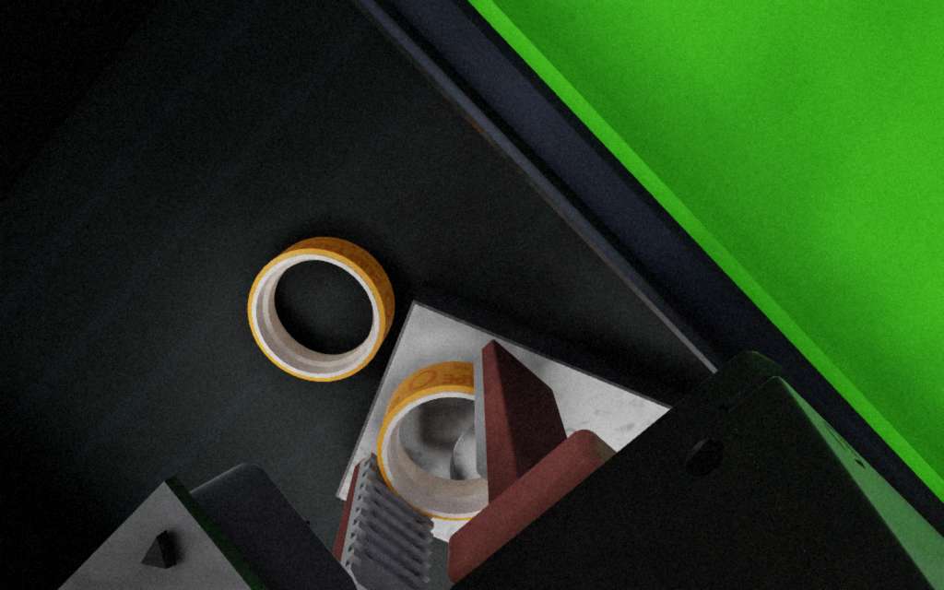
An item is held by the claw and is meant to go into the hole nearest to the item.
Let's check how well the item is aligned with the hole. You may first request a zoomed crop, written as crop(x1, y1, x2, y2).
crop(210, 150, 600, 540)
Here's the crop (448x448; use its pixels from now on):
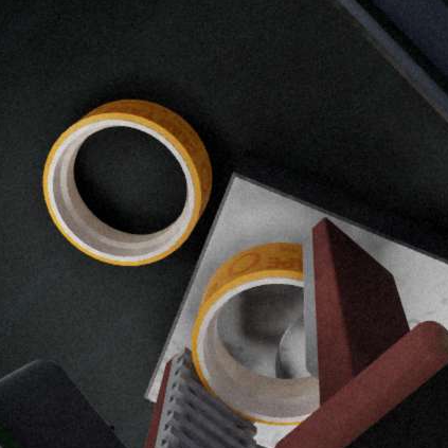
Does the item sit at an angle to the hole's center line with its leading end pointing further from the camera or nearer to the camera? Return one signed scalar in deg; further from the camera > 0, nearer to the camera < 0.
-2.4
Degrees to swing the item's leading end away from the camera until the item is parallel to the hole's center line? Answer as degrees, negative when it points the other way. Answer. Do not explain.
2.4
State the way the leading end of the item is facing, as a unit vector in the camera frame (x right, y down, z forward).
[0.05, -0.35, 0.94]
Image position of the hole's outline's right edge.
(440, 386)
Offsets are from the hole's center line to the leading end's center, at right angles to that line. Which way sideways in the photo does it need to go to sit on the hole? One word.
right
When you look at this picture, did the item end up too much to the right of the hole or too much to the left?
left
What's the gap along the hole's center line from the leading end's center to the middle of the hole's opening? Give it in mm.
6.1 mm
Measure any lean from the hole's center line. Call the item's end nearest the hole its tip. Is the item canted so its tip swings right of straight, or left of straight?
Left
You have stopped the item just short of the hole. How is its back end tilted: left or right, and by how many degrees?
Right, 3.4°
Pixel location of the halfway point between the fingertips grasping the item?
(277, 323)
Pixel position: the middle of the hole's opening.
(357, 371)
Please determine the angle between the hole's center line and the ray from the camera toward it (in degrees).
30.1°
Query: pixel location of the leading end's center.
(284, 317)
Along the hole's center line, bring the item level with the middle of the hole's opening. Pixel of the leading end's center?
(288, 303)
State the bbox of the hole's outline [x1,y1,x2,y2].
[275, 296, 441, 443]
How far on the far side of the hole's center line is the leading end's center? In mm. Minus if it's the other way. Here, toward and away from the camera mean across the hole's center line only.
-13.0
